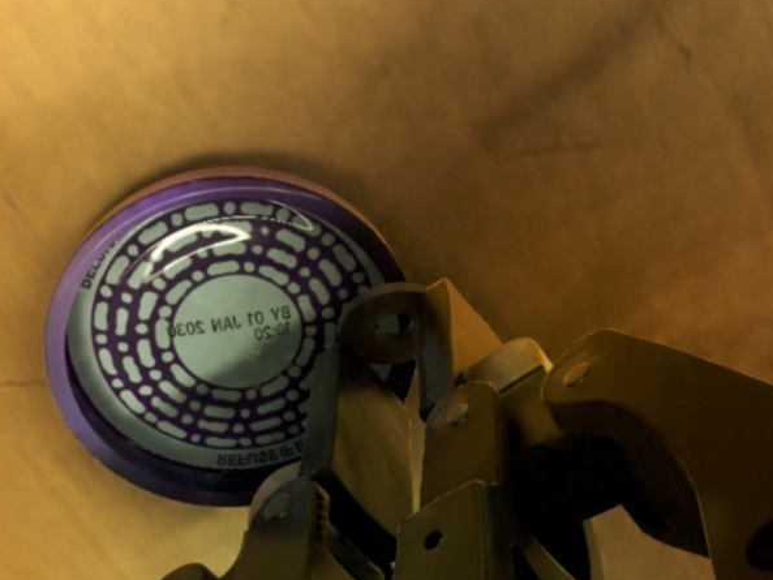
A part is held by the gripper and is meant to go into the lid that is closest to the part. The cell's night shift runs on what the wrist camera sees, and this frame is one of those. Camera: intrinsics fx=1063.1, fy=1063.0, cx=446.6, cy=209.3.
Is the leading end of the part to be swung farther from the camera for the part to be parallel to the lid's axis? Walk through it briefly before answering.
Leading end at [392, 320]
10 mm back along its center line: [402, 362]
If it were straight, that would be at [398, 346]
The difference has a component of 18.8 px farther from the camera
At about 5.14 px/mm, that's 18.8 / 5.14 = 3.7 mm
Its back end leans asin(3.7 / 10) = 22° that way, so its leading end points closer to the camera
=> yes
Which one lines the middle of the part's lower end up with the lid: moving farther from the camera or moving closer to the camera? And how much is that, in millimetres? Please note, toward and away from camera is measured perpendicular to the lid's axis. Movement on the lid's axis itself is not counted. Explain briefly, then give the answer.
Leading end at [392, 320], lid at [236, 351]
Gap along the axis ≈ 4.3 mm
Pushed straight in, it lands at [389, 309]
Its miss has a component of 23.9 px closer to the camera
Scale that way ≈ 4.9 px/mm
Offset = 23.9 / 4.9 = 4.9 mm
=> farther, 4.9 mm
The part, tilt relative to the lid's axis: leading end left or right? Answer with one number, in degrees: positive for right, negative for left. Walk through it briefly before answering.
Leading end at [392, 320]
10 mm back along its center line: [402, 362]
If it were straight, that would be at [398, 346]
The difference has a component of 2.8 px right
At about 5.8 px/mm, that's 2.8 / 5.8 = 0.5 mm
Its back end leans asin(0.5 / 10) = 3° that way, so its leading end points left
=> -3
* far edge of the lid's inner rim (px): [255, 489]
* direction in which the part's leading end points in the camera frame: [-0.22, -0.66, 0.72]
